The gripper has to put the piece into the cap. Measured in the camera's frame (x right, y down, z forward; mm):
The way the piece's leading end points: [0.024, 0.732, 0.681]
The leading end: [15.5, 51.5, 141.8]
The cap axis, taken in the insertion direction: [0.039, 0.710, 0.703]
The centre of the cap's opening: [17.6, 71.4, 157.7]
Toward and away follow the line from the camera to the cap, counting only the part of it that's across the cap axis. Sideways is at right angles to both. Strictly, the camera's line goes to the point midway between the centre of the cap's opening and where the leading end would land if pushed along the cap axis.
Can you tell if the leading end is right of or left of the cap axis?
left
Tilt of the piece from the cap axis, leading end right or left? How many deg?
1° left
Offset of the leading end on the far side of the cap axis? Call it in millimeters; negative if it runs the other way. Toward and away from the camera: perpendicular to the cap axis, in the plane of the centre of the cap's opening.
+2.5
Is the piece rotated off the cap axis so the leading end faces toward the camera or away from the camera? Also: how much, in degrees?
2° toward
